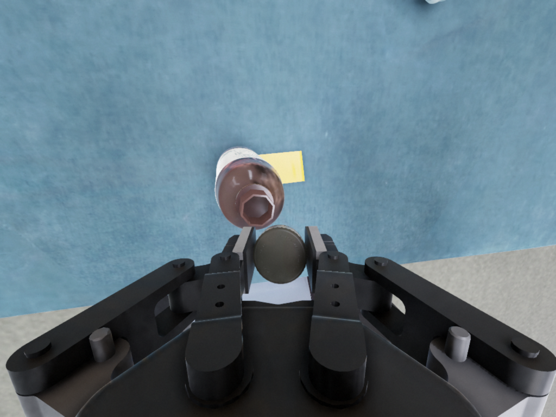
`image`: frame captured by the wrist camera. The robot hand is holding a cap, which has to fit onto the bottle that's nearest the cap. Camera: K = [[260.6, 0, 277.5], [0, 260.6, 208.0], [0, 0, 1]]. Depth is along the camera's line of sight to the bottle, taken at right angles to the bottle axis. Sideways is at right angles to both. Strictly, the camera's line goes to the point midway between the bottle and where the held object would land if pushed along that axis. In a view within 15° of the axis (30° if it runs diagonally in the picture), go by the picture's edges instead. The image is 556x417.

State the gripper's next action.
Tilt the cap's tail end 5.1° right and 21.6° away from the camera, pivoting on its leading end. Move the cap 2 mm left and 16 mm towards the camera. Then push it straight on.
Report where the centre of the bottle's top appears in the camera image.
[257, 210]
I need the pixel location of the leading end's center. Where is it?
[280, 250]
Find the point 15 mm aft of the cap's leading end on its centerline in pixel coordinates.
[280, 254]
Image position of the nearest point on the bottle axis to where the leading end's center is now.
[267, 230]
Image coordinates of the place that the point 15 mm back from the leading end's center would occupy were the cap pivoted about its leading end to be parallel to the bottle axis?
[286, 262]
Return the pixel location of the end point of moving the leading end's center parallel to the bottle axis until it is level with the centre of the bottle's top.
[269, 227]
